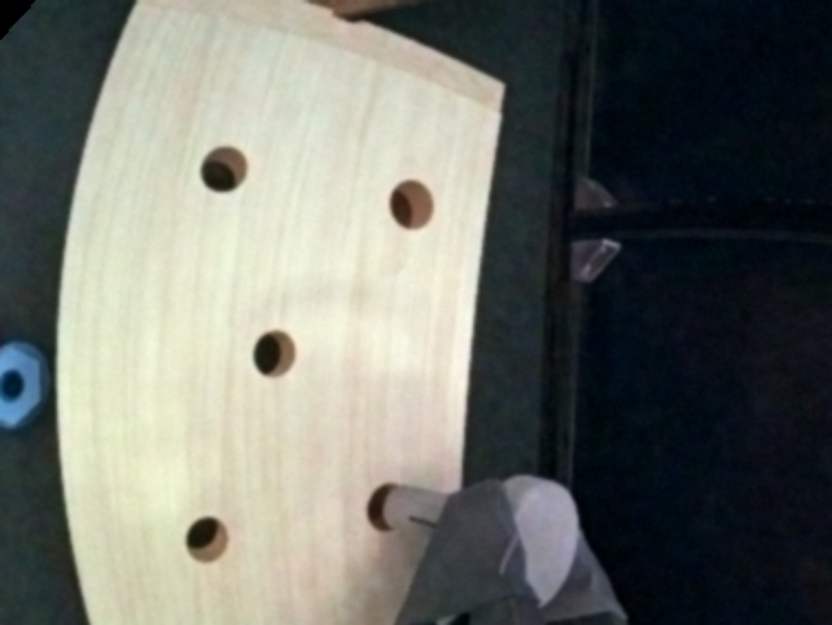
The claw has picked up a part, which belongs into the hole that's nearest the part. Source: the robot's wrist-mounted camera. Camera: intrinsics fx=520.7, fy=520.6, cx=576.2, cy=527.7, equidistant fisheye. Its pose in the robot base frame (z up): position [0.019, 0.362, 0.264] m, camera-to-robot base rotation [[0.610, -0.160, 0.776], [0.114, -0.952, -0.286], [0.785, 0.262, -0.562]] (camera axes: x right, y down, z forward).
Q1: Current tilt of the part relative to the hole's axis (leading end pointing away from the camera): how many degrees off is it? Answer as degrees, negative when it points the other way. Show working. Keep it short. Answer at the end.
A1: Leading end at [400, 507]
50 mm back along its center line: [529, 544]
If it were straight, that would be at [514, 555]
The difference has a component of 10.8 px further from the camera
At about 2.52 px/mm, that's 10.8 / 2.52 = 4.3 mm
Its tail end leans asin(4.3 / 50) = 5° that way, so its leading end points nearer to the camera
Answer: -5
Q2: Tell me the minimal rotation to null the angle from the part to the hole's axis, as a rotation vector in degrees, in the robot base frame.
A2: [2, -6, 0]
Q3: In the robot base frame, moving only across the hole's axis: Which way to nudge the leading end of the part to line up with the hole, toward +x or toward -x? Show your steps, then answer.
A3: Move toward the bottom of the picture ≈ 1.6 mm, along [-0.46, -0.89, 0.00]
Move further from the camera ≈ -1.6 mm, along [0.89, -0.46, 0.00]
x: 1.6 × -0.46 + -1.6 × 0.89 = -2.2 mm
Answer: -x
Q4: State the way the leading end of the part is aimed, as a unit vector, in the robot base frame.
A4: [-0.11, -0.03, -0.99]
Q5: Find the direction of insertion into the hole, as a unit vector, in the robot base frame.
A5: [0.00, 0.00, -1.00]
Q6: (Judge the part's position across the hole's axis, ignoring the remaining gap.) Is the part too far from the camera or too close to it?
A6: Too far from the camera, by 1.6 mm.
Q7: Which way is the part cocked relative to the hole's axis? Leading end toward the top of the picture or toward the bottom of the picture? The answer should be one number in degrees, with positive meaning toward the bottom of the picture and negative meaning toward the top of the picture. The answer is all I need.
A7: 5
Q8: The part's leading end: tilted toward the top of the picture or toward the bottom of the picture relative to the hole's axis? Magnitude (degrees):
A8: Down, 5°
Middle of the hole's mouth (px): [388, 507]
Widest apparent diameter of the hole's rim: 49 px
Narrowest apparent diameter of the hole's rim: 39 px
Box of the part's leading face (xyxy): [382, 484, 417, 530]
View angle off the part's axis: 42°
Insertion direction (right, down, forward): [-0.78, -0.26, 0.56]
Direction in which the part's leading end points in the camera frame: [-0.85, -0.21, 0.48]
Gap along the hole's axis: 4.0 mm
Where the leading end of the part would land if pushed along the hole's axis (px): [393, 504]
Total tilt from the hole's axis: 7°
